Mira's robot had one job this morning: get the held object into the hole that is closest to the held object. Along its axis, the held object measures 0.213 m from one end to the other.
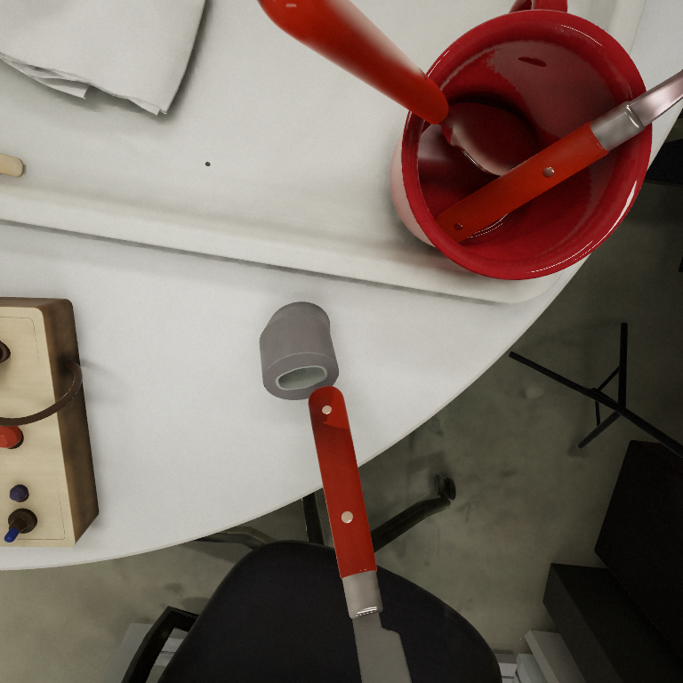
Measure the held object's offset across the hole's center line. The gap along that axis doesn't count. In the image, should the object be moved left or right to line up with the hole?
Left

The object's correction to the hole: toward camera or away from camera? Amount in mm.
Toward camera, 5.8 mm.

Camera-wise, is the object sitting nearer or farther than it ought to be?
farther
